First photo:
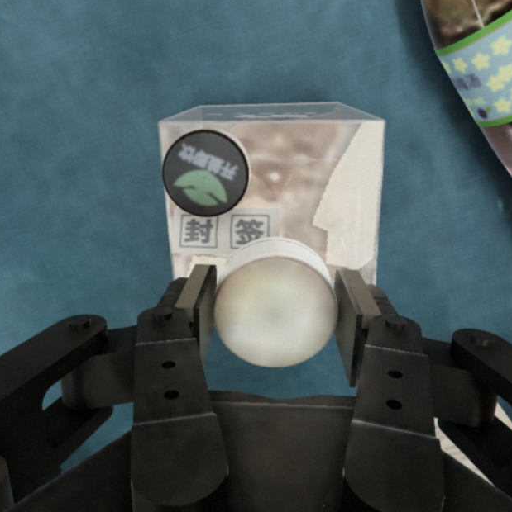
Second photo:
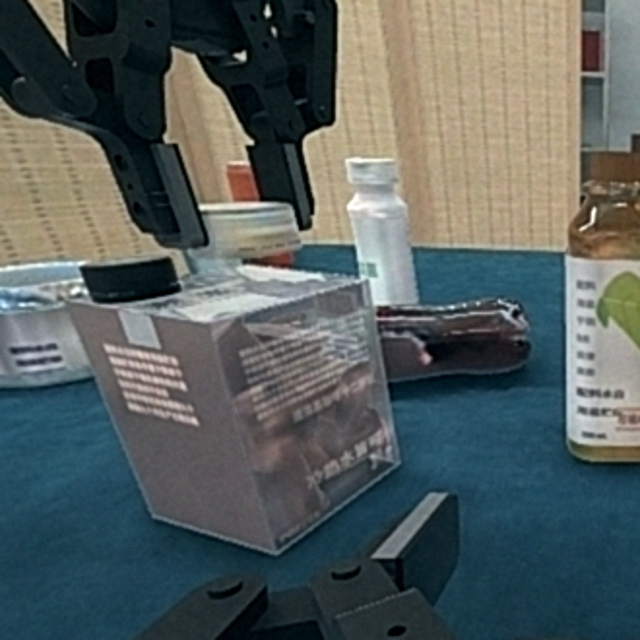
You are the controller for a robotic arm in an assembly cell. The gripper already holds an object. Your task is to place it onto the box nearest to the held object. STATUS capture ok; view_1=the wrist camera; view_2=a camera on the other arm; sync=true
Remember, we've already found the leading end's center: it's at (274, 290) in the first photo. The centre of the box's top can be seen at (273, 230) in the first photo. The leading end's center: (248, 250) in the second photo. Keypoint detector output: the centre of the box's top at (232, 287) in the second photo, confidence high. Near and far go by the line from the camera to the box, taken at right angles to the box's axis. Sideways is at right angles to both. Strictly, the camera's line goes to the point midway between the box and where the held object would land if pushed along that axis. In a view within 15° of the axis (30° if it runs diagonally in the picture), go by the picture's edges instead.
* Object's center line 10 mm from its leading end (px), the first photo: (274, 303)
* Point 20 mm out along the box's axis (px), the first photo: (274, 248)
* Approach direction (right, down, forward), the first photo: [0.01, -0.35, 0.94]
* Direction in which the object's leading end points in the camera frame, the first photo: [0.02, -0.33, 0.94]
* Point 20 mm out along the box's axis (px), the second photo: (219, 243)
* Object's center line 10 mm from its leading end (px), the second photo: (242, 227)
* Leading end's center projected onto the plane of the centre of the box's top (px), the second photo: (259, 291)
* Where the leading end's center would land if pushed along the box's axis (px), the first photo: (273, 270)
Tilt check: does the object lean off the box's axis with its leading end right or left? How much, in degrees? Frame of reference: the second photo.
1.0° right
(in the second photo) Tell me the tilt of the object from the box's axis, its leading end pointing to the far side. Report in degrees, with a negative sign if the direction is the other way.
-0.8
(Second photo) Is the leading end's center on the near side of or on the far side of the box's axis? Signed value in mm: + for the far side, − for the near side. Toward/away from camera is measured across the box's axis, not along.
-14
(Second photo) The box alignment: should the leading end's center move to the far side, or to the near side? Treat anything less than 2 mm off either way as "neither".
Far side
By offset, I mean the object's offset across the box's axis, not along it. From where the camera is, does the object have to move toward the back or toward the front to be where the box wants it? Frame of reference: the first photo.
front
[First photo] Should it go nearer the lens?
Yes
